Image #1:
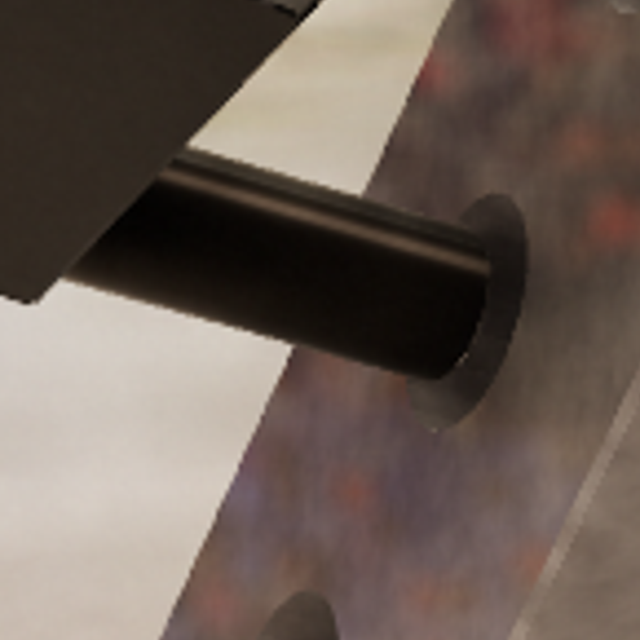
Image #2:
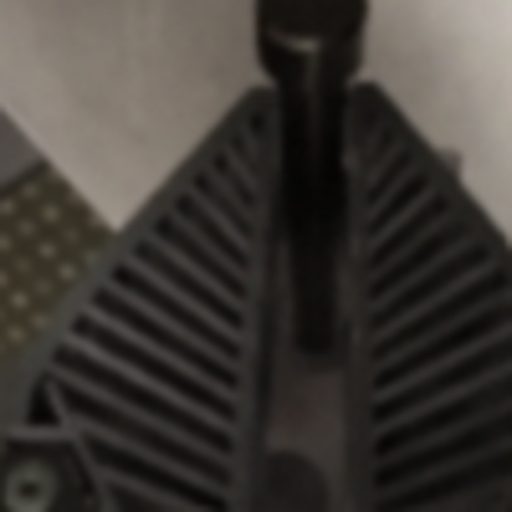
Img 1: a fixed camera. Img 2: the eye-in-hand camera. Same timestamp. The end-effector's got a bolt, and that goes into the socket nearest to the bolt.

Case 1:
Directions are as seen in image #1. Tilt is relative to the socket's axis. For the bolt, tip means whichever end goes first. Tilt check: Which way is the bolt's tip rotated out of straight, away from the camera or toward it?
The tip is rotated 4° away from the camera.
